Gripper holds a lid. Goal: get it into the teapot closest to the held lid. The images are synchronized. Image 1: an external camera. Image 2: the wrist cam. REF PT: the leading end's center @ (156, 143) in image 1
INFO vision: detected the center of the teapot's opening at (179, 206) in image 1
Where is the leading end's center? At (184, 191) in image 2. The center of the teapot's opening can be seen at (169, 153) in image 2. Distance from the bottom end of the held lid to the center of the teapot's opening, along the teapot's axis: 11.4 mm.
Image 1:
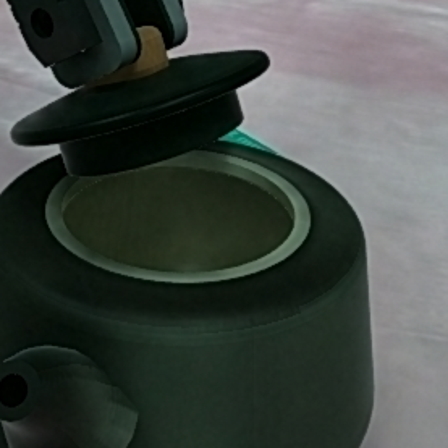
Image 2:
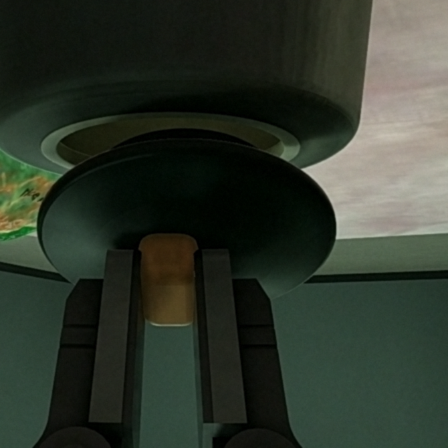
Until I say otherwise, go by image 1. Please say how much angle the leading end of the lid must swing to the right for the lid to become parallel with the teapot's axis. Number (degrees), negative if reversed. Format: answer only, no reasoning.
-20

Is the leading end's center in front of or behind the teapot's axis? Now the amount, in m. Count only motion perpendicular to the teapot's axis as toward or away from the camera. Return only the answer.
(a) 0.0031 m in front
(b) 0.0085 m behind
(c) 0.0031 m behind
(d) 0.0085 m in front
b

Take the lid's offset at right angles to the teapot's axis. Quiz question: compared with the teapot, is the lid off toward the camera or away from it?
Away from it

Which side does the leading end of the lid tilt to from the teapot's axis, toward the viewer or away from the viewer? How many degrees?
toward, 15°

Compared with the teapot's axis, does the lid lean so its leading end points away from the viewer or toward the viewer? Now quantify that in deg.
toward, 15°
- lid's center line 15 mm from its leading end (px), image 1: (137, 81)
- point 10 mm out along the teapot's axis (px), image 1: (182, 167)
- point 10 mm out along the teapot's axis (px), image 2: (169, 195)
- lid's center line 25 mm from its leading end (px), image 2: (184, 296)
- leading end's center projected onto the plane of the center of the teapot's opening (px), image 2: (183, 141)
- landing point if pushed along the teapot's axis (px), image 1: (154, 187)
